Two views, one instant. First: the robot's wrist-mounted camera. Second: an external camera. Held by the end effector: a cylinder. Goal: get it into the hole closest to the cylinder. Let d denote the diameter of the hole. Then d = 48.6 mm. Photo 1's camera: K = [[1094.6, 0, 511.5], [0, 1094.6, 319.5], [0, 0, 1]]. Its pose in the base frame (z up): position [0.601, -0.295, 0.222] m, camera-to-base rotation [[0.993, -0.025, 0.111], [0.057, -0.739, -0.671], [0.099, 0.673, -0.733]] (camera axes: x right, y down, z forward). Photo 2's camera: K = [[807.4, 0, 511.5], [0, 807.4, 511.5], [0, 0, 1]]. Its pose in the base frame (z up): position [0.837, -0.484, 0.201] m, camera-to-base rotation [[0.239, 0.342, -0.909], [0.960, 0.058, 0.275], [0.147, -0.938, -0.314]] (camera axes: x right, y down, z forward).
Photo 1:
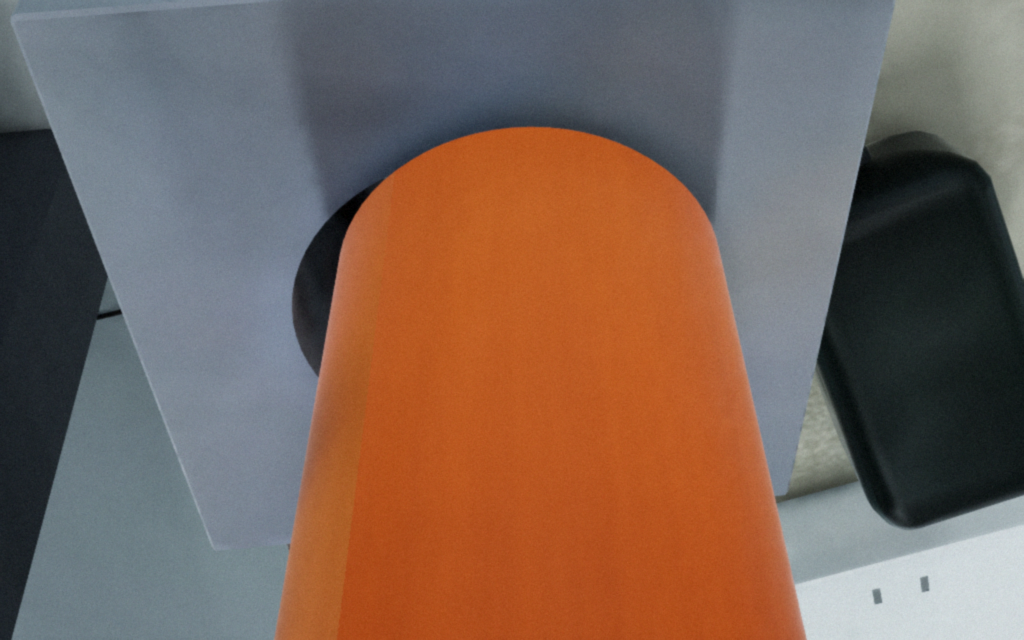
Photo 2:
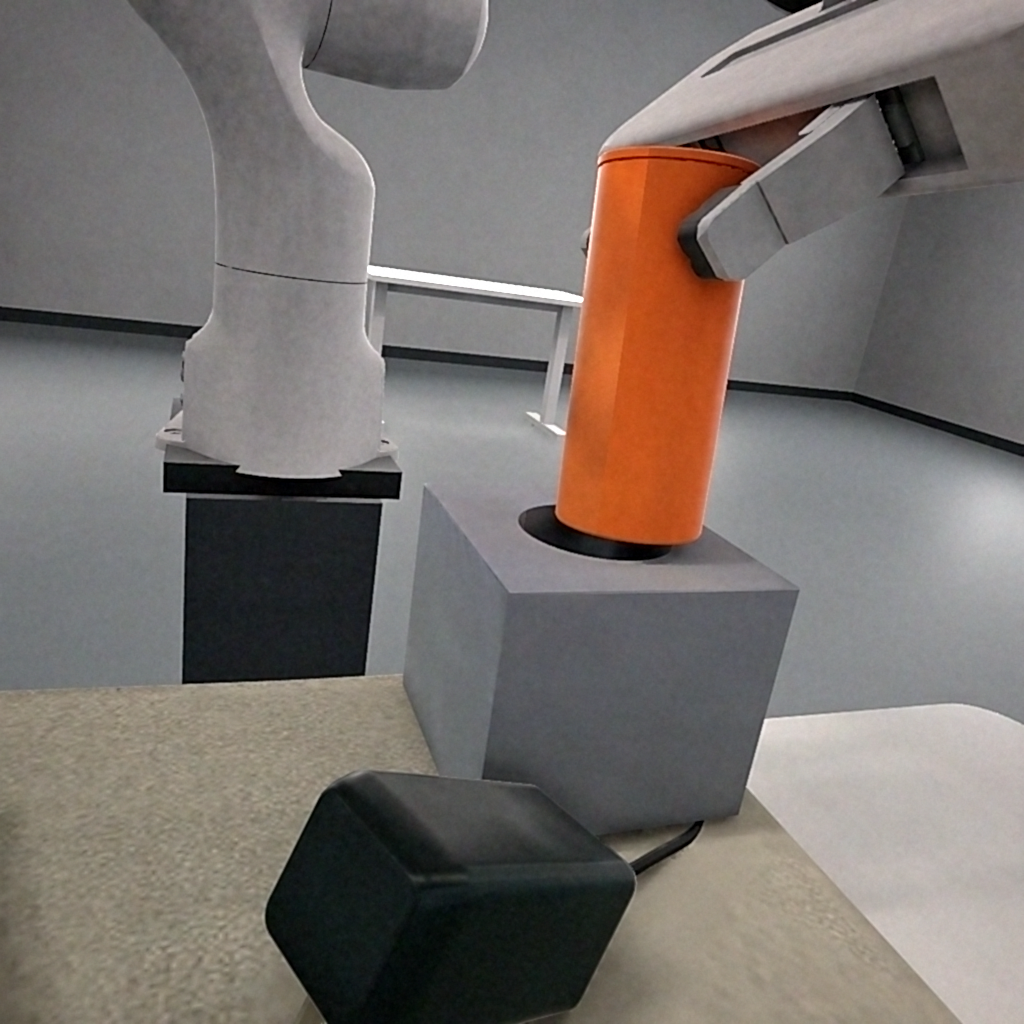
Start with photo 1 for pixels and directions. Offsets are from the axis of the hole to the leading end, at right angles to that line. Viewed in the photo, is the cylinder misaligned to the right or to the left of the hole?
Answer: Right

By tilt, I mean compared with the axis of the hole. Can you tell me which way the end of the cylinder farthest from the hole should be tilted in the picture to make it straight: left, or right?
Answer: Right

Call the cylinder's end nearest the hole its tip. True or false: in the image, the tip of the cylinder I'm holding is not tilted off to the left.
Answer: True

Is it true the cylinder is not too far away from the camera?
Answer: Yes
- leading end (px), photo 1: [529, 283]
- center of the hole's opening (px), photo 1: [488, 311]
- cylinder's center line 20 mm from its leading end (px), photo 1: [532, 408]
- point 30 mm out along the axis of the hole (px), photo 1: [512, 498]
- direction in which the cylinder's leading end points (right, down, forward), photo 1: [-0.01, -0.68, 0.73]
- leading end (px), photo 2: [627, 523]
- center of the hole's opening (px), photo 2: [595, 531]
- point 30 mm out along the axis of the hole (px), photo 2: [612, 439]
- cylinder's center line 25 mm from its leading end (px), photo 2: [638, 444]
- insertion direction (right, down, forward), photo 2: [-0.15, 0.94, 0.31]
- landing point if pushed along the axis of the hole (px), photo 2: [624, 537]
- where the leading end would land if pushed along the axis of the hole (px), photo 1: [525, 259]
